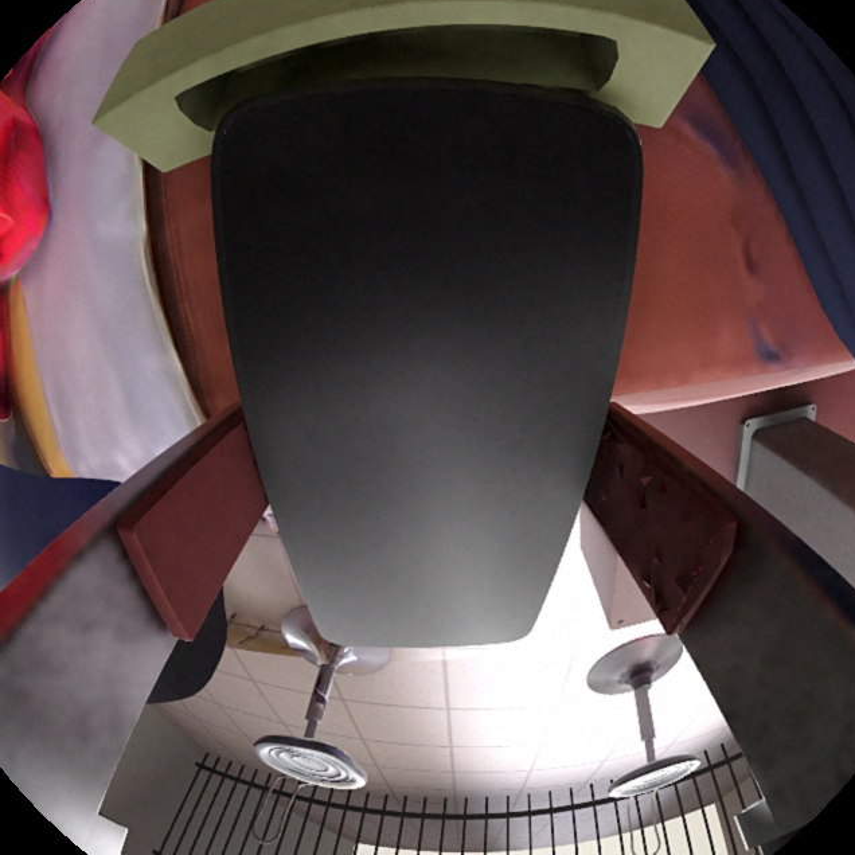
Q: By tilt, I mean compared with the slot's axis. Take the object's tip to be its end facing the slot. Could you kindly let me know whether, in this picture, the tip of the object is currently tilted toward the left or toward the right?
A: The tip is tilted toward the left.
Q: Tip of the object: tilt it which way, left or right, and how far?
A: 1.9° to the right
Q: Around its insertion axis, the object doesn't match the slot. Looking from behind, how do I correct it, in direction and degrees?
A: Counter-clockwise by 7.6°
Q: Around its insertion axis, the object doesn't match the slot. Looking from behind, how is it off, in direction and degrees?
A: Clockwise by 7.6°
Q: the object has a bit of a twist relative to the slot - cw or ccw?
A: cw
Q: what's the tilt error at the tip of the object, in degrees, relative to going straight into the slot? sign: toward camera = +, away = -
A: +27.1°
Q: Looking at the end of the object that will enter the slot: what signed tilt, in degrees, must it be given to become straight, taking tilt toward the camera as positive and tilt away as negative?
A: -27.1°
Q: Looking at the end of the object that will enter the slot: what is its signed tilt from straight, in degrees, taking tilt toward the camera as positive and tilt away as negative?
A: 27.1°
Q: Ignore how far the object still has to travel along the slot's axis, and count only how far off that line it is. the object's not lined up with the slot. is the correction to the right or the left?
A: to the left
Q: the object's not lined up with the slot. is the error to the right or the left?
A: to the right
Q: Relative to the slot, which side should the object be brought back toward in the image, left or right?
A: Left
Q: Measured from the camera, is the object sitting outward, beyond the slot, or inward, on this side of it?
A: Outward
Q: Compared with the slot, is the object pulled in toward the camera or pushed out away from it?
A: Pushed out
